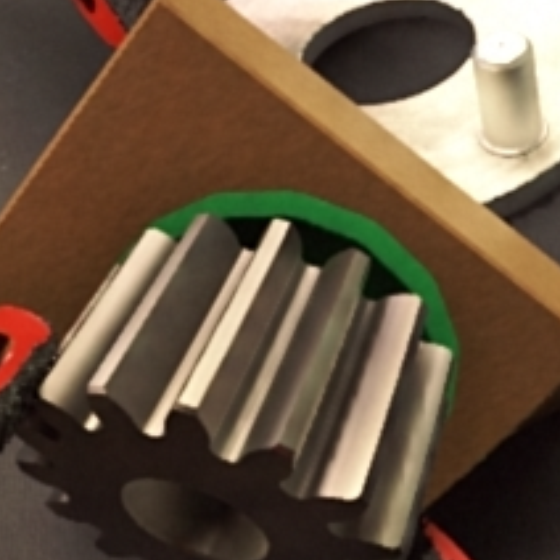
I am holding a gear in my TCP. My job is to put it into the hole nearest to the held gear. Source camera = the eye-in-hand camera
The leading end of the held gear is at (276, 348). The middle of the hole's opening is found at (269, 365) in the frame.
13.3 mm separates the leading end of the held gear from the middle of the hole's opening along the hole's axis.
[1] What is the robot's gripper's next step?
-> Swing the gear's rear end 24° toward the viewer, pivoting on its leading end. Shift the gear 10.1 mm away from the viewer. Then guide it straight in.

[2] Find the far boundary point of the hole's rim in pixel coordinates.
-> (220, 481)

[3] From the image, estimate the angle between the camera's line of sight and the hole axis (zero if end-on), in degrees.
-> 30°

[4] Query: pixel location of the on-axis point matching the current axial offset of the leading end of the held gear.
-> (249, 414)

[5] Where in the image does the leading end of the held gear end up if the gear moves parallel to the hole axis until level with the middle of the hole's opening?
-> (294, 304)
